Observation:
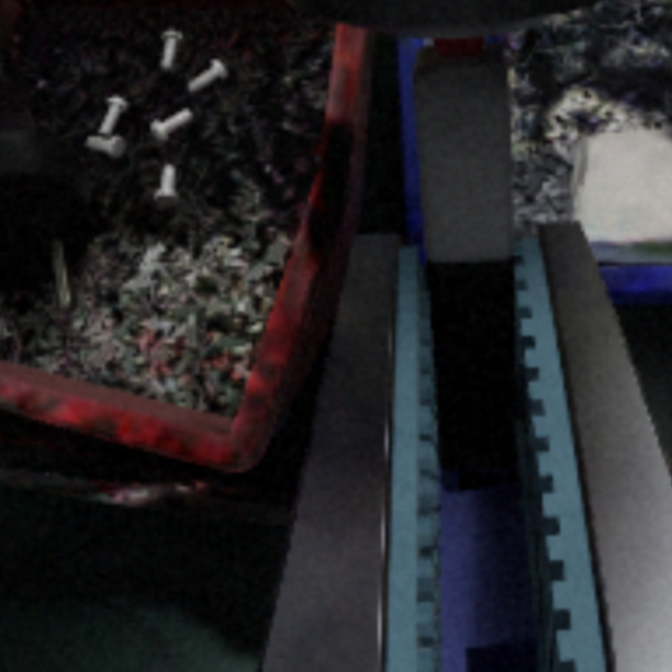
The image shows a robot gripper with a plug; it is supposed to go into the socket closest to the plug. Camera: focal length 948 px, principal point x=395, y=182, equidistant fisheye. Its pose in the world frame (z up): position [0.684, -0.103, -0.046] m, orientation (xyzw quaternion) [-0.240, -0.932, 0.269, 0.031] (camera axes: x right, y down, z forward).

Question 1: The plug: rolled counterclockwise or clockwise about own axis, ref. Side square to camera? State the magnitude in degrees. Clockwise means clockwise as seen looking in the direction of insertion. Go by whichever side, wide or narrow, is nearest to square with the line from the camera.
clockwise, 1 degree
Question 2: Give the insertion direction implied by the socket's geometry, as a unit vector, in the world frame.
[0.00, 0.38, -0.92]
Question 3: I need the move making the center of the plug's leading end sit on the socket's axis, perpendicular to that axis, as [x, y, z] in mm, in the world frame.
[-1.2, -1.8, -0.7]
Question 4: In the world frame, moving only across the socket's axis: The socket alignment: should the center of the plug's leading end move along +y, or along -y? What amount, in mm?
-y, 2 mm
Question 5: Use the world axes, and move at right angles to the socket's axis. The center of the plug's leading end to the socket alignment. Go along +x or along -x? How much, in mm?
-x, 1 mm
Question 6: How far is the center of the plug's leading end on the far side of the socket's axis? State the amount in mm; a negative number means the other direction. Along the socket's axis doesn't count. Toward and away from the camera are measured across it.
-2
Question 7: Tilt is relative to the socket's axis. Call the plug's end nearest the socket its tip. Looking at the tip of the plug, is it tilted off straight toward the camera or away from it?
Toward
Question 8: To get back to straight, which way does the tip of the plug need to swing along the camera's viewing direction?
Away from the camera
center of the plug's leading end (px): x=478, y=449
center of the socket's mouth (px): x=484, y=450
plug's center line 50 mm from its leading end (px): x=459, y=43
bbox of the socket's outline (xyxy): [438, 407, 533, 494]
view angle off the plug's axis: 50 degrees
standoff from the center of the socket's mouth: 4 mm
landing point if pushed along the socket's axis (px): x=483, y=465
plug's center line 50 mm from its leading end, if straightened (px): x=371, y=115
